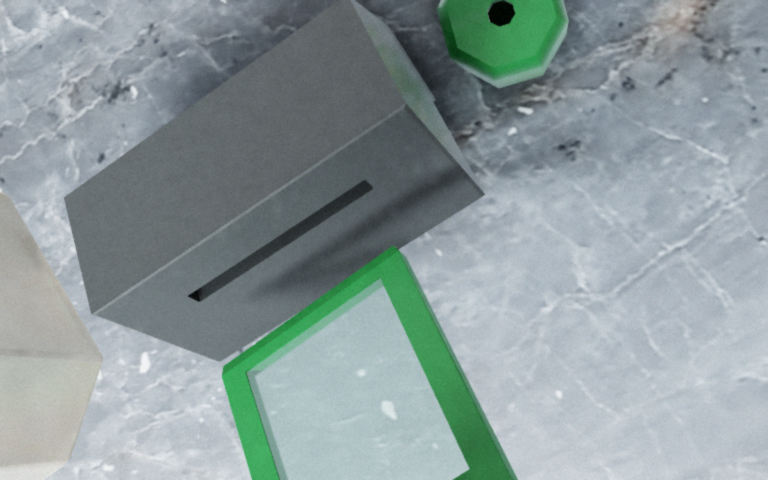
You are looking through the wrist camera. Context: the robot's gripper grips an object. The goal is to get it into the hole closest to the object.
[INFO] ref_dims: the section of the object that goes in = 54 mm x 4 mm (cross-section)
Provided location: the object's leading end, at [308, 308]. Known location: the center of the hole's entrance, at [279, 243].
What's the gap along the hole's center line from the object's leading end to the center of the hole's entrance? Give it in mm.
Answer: 20.2 mm
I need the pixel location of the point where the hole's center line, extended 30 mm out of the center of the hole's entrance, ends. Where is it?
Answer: [318, 343]
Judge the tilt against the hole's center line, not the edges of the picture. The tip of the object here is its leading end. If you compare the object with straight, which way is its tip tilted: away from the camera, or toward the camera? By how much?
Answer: Away from the camera, 6 degrees
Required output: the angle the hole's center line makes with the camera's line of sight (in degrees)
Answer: 57
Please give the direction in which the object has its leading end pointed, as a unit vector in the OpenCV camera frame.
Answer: [-0.35, -0.72, 0.60]
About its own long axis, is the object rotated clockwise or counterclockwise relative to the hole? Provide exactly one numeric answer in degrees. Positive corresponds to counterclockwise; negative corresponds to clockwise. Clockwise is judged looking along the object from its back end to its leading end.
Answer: 2
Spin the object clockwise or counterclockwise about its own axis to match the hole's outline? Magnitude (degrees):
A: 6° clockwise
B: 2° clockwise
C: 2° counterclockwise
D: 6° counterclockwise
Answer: B
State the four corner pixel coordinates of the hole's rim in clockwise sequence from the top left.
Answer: [187, 296], [364, 179], [374, 188], [199, 302]
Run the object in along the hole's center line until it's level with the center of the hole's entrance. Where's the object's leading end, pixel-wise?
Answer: [282, 242]
